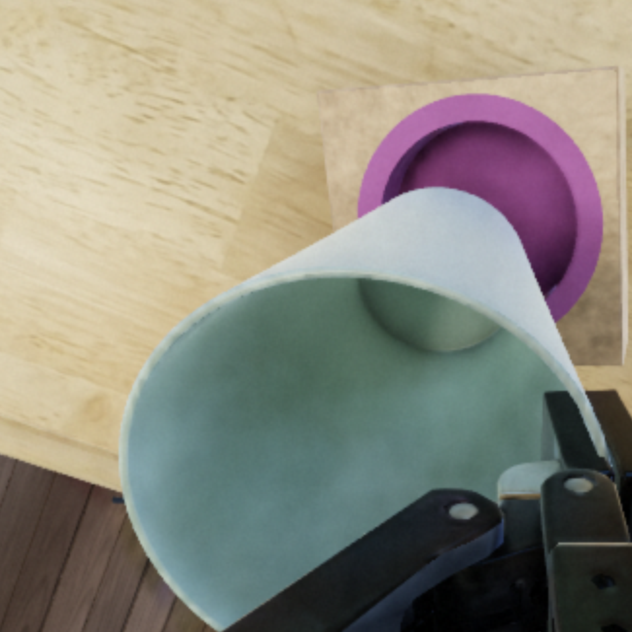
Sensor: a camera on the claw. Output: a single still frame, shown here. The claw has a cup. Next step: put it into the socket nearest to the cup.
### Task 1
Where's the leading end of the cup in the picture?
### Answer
(440, 273)

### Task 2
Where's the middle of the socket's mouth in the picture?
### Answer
(476, 226)

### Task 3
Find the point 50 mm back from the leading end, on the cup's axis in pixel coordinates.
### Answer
(419, 333)

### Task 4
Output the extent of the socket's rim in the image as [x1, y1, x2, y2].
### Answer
[380, 121, 577, 324]

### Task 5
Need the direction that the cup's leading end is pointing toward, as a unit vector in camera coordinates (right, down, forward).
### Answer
[0.08, -0.43, 0.90]

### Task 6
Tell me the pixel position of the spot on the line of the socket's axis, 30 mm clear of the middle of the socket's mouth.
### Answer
(452, 241)

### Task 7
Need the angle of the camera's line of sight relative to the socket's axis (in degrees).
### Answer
15°

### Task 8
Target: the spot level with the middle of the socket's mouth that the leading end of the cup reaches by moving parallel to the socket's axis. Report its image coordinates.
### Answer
(445, 269)

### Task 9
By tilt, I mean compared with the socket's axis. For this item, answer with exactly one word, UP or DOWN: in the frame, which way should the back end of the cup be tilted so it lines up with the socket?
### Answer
UP

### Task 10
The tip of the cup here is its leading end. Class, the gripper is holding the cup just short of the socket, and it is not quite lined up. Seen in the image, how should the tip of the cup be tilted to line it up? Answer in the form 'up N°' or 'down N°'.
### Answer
down 7°

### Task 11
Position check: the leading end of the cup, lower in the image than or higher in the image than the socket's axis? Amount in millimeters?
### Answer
lower, 14.3 mm

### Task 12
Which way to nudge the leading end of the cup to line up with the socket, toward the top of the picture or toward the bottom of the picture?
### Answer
up

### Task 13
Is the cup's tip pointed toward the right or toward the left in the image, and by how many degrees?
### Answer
Toward the left, 9°

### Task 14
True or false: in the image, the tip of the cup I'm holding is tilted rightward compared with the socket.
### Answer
False

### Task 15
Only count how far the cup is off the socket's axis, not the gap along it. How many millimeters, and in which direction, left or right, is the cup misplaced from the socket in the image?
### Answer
10.2 mm, left

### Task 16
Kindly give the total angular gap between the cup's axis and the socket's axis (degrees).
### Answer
11°

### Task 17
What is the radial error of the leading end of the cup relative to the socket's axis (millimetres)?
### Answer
17.6 mm
